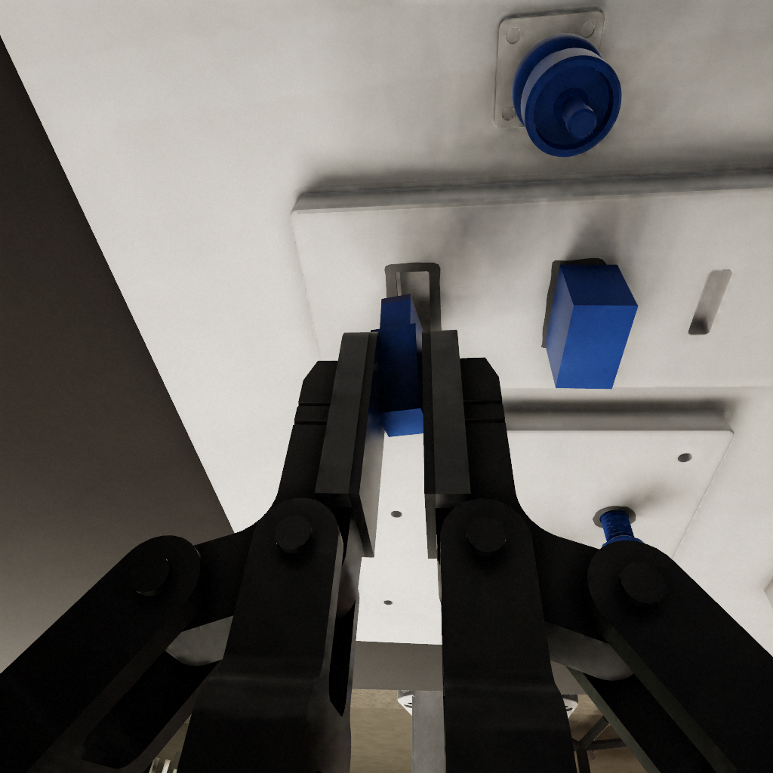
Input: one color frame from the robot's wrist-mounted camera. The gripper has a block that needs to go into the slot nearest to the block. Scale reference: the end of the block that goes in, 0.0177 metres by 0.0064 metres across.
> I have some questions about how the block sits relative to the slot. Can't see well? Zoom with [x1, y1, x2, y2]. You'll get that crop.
[260, 200, 540, 480]
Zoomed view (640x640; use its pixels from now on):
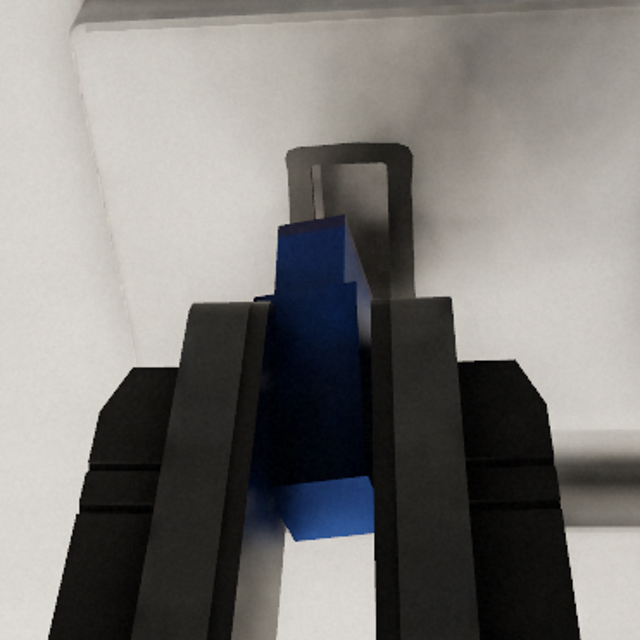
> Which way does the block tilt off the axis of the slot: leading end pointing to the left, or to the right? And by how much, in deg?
2.7° left
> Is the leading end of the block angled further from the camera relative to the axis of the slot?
no
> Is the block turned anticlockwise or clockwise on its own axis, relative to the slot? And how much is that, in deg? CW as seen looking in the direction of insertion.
10.4° anticlockwise
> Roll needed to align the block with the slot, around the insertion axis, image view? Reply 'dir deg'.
cw 10.4
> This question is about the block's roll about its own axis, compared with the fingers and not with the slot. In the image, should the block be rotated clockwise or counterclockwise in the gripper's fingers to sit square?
clockwise
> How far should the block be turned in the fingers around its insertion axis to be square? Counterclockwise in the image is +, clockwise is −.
-10.7°
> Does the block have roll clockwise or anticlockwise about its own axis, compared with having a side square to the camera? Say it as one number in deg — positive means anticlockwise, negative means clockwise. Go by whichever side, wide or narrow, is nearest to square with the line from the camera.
14.7
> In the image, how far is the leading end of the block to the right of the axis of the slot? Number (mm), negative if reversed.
-2
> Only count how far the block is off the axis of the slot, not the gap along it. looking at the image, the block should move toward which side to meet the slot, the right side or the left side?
the right side
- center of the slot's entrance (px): [353, 249]
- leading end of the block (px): [334, 282]
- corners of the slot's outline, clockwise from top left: [311, 164], [386, 162], [390, 326], [323, 327]
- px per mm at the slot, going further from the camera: 8.4
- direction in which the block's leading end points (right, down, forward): [0.04, -0.82, 0.57]
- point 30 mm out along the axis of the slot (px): [338, 449]
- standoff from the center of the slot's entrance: 6 mm
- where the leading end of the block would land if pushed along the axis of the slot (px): [337, 251]
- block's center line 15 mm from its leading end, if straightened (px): [325, 379]
